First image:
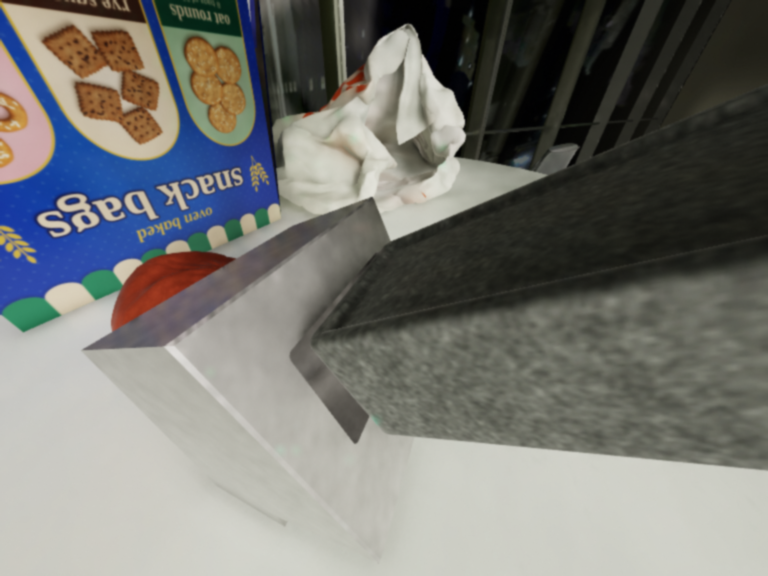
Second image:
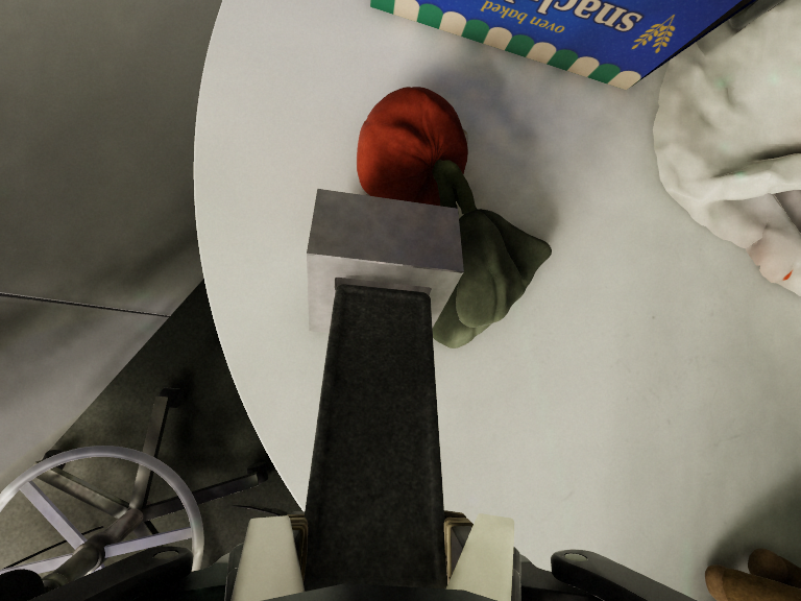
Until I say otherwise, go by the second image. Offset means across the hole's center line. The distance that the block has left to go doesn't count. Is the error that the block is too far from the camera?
No
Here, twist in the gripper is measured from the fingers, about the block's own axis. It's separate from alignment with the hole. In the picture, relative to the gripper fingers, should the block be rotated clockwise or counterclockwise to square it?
It should be rotated counterclockwise.
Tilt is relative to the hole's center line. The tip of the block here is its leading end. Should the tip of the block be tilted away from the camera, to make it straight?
No
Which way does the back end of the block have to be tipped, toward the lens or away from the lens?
Away from the lens
